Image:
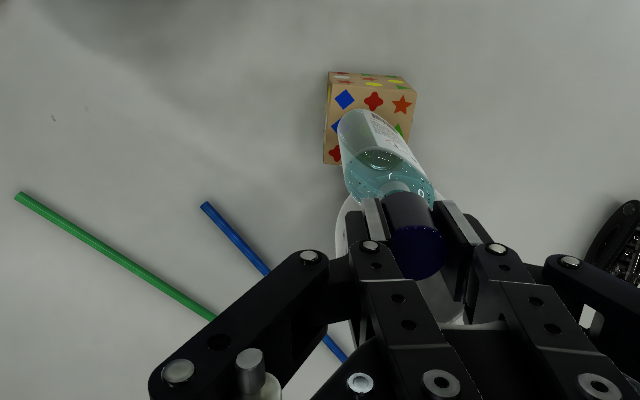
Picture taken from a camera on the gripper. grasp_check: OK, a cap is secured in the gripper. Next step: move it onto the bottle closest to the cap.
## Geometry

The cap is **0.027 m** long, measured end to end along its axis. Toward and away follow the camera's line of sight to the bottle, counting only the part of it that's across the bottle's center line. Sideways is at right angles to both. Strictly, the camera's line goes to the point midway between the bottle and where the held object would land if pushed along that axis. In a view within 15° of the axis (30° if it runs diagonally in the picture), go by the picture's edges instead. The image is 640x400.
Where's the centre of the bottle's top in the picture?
(393,196)
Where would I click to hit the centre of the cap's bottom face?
(401,216)
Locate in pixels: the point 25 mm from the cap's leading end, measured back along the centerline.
(413,253)
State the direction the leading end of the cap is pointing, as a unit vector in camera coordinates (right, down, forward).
[0.00, -0.49, 0.87]
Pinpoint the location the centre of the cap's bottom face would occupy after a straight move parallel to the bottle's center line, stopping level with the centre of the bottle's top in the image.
(392,195)
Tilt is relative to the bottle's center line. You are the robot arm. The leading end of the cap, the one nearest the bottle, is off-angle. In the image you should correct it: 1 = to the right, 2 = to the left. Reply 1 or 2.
2
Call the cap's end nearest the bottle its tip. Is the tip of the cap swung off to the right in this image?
Yes.
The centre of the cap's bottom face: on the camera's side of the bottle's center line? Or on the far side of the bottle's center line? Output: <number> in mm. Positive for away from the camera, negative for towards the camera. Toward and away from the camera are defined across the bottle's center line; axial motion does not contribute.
-0.8
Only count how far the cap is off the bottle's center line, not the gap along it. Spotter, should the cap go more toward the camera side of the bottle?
No
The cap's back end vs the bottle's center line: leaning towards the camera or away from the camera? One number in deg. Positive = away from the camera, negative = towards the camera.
4
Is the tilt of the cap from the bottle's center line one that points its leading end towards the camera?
Yes
